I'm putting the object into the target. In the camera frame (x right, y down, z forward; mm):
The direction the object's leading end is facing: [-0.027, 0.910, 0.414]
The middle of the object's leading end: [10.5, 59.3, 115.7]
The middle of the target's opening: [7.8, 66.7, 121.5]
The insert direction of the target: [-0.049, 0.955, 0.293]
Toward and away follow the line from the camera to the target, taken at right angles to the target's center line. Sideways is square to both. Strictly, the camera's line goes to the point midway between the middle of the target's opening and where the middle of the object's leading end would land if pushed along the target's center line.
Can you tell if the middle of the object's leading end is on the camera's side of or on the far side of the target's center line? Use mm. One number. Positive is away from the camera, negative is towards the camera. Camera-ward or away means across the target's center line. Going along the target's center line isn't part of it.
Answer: -3.0
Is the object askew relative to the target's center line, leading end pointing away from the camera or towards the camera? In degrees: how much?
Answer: away, 8°
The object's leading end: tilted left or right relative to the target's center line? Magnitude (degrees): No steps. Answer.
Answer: 0°
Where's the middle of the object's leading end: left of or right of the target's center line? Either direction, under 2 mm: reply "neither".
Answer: right
